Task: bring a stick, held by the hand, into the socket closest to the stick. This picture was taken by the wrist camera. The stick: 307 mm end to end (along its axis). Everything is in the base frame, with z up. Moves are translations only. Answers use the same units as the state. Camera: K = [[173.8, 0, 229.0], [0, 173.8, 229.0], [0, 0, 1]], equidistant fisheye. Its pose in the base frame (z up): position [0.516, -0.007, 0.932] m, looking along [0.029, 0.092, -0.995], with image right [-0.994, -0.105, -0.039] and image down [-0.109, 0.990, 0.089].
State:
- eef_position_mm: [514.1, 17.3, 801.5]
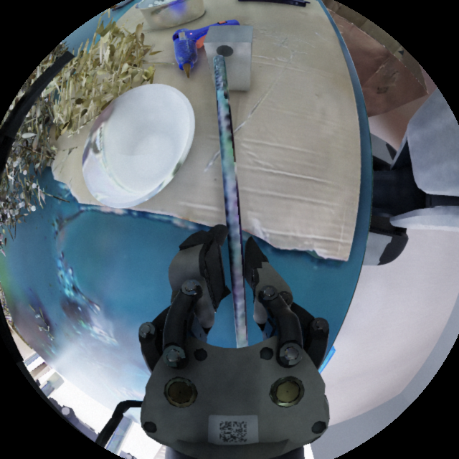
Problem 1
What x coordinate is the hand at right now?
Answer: 514.1

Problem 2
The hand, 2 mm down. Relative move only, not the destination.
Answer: [0.0, 0.0, -2.0]
